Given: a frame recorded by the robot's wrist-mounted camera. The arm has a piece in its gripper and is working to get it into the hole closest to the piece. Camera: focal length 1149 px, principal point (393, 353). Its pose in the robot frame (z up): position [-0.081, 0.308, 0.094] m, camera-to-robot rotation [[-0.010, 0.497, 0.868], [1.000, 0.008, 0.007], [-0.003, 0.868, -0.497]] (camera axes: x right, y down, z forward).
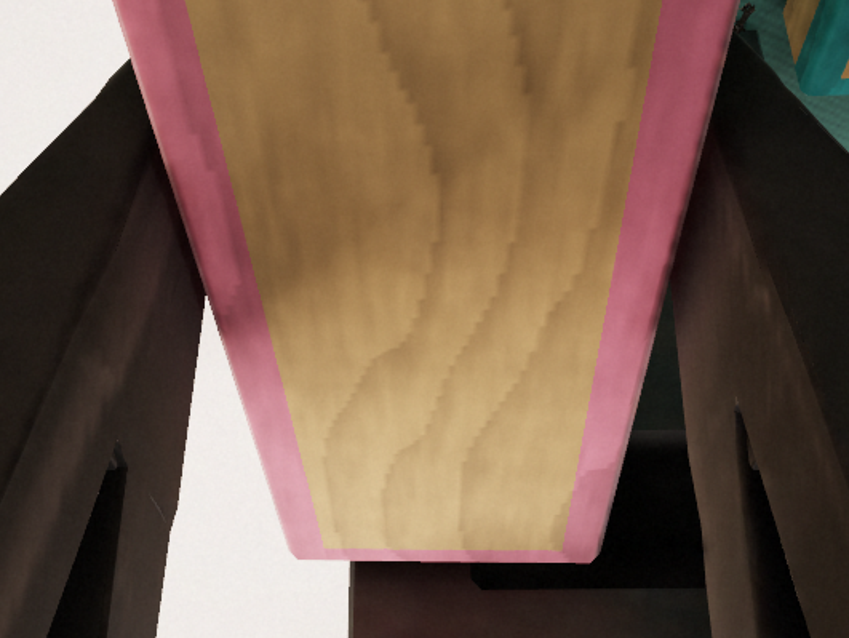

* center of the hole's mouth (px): (625, 506)
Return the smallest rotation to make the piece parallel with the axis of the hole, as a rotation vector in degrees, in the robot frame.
[0, 3, -1]
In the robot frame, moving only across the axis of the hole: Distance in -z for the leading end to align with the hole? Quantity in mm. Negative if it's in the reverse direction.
0.4
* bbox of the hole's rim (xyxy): [466, 428, 799, 589]
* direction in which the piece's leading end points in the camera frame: [0.05, 0.54, 0.84]
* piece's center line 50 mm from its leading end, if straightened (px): (446, 205)
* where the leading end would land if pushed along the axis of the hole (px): (443, 511)
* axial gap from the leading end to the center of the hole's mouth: 4.7 mm
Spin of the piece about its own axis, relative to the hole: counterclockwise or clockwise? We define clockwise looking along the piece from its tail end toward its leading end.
clockwise
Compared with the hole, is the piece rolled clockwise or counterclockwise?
clockwise
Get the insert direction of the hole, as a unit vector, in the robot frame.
[1.00, 0.04, 0.00]
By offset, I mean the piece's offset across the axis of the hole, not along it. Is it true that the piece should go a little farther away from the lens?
Yes
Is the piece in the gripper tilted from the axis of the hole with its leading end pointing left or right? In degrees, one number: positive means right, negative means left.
2
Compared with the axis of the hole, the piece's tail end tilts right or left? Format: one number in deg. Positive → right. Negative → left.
-2
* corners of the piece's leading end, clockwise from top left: (300, 428), (590, 429), (599, 567), (288, 563)
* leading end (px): (443, 494)
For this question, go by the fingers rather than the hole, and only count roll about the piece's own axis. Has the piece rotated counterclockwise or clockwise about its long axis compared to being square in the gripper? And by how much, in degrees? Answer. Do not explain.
clockwise, 1°
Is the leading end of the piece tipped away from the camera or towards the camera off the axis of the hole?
towards
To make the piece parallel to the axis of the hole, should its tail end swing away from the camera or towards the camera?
towards
